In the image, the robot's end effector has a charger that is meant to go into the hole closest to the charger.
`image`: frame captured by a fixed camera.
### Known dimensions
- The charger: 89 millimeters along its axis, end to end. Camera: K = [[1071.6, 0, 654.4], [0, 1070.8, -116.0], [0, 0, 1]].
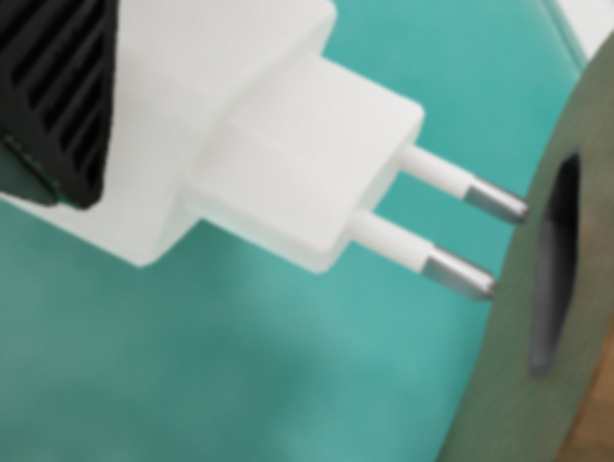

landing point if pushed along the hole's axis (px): (547, 263)

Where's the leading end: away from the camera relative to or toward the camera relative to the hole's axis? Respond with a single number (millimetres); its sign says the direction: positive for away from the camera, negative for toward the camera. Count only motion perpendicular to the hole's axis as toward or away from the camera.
2

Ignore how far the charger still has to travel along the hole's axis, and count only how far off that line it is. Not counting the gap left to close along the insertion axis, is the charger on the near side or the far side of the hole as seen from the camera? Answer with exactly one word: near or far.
far

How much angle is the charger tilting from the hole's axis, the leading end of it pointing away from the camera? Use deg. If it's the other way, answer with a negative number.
-10

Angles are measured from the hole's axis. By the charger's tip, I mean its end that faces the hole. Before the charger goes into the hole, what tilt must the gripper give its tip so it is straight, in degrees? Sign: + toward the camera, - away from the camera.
-10°
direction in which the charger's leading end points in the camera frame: [0.90, 0.44, 0.00]
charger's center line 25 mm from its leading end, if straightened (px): (323, 191)
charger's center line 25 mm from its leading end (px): (337, 165)
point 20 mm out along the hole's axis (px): (406, 202)

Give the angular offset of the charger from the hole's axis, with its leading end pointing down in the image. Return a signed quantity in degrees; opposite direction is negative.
8

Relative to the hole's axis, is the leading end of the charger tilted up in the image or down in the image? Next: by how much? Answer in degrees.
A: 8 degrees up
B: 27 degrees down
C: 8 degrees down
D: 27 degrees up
C
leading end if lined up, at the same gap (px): (520, 239)
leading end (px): (512, 252)
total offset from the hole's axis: 3 mm
